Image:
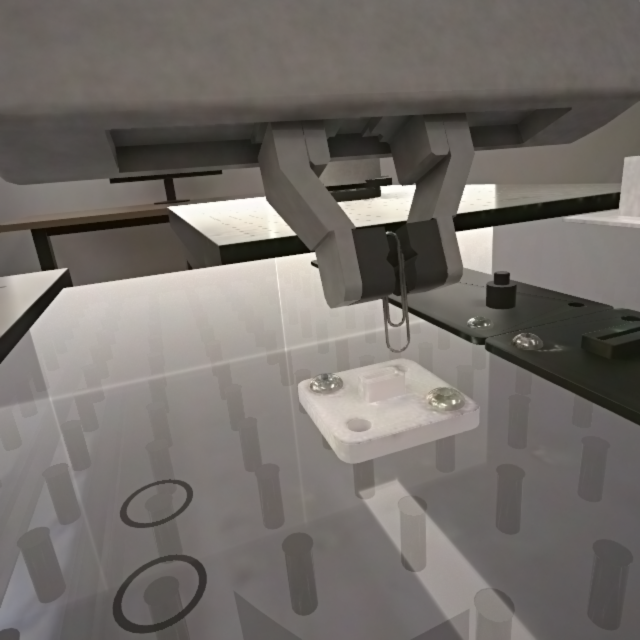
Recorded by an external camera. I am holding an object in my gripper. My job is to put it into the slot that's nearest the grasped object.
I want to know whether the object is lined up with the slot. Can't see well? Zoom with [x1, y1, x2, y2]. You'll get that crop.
[360, 260, 490, 390]
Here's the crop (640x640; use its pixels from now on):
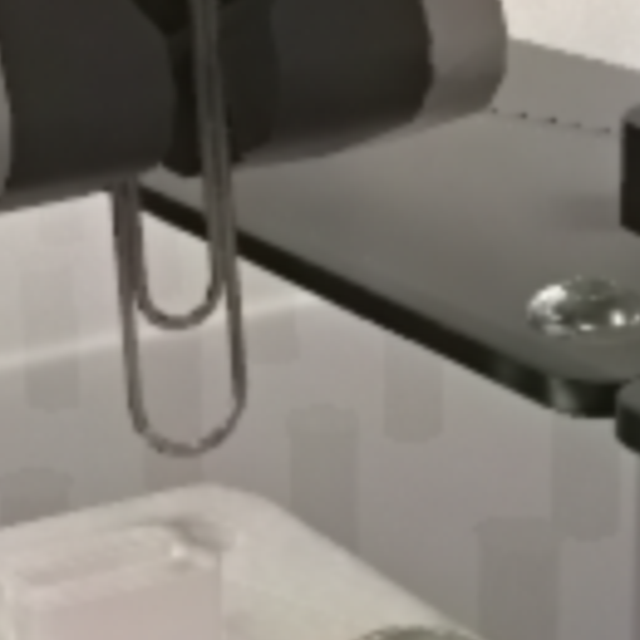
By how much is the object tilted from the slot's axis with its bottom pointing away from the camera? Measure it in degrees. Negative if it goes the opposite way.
-6
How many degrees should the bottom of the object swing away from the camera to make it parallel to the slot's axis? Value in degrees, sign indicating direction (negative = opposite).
6
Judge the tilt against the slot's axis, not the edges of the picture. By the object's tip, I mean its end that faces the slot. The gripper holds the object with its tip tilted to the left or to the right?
The tip is tilted to the right.
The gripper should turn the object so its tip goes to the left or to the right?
So the tip goes to the left.
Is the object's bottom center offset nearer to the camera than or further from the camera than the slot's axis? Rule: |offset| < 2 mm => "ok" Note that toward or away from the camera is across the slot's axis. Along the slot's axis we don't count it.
further
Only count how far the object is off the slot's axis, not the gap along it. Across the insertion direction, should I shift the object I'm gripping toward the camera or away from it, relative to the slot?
I should shift it toward the camera.
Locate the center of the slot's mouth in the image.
(104, 562)
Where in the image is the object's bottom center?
(193, 457)
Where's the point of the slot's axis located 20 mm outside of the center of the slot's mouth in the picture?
(88, 226)
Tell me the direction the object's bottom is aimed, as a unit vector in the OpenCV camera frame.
[0.11, 0.97, 0.21]
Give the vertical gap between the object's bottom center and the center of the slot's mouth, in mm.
4.0 mm
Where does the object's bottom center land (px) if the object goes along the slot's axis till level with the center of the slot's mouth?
(195, 519)
